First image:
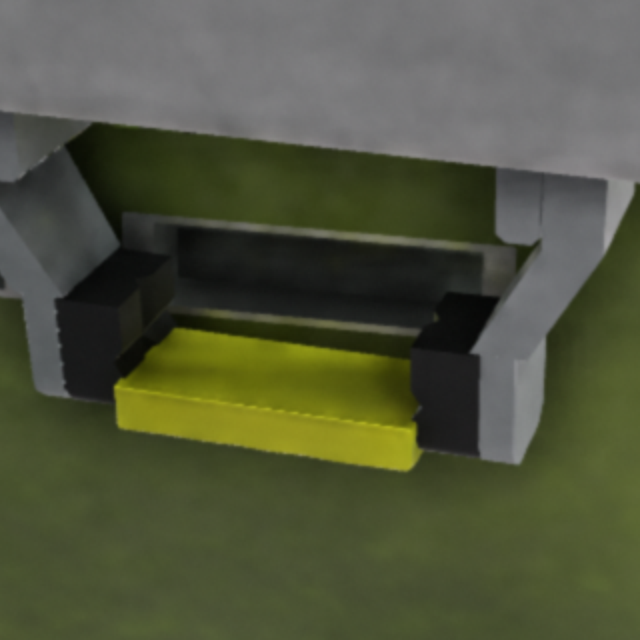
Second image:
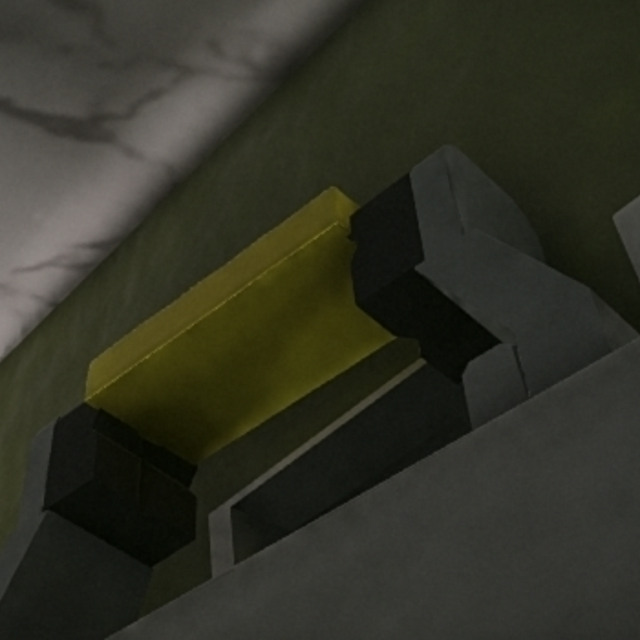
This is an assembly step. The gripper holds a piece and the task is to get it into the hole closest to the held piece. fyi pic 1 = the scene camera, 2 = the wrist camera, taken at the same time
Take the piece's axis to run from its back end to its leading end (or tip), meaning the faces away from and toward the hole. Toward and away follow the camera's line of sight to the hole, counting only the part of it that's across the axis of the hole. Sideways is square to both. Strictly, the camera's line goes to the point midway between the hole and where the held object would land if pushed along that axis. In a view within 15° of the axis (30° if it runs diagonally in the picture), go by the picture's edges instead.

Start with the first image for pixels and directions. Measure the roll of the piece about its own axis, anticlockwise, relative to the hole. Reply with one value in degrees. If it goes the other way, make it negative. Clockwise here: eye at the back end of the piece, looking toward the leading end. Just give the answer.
1
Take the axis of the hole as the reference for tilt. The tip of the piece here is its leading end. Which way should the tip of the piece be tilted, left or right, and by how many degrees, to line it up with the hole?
Left, 4 degrees
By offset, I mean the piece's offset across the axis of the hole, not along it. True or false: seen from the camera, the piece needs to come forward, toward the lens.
True
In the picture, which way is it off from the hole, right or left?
right
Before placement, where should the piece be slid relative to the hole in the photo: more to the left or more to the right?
It should be slid more to the left.
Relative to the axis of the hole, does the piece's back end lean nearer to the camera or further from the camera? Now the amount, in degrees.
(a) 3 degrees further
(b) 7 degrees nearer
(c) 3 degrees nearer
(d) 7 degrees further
d
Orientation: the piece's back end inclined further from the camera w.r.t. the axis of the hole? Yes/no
Yes
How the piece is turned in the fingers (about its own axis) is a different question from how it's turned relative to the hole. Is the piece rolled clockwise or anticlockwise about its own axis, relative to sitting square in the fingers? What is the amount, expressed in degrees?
0 degrees
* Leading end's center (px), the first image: (308, 366)
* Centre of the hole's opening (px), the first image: (316, 278)
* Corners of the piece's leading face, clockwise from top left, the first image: (170, 326), (451, 364), (450, 407), (173, 367)
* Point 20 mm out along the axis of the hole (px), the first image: (283, 329)
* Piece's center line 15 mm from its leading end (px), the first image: (271, 414)
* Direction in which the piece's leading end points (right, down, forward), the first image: [0.25, -0.43, 0.87]
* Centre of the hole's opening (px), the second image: (356, 461)
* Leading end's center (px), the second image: (307, 373)
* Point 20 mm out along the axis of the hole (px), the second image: (232, 406)
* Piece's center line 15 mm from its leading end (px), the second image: (226, 315)
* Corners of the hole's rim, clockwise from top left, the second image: (229, 507), (490, 315), (516, 403), (236, 592)
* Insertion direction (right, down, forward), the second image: [0.78, 0.42, 0.46]
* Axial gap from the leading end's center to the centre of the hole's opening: 6.1 mm
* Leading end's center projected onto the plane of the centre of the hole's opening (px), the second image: (342, 389)
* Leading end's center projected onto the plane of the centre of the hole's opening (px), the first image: (318, 350)
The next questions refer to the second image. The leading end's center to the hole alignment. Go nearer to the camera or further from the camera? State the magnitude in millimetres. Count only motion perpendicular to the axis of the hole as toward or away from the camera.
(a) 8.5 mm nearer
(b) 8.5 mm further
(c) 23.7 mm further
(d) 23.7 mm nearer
a
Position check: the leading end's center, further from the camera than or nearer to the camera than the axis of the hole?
Further
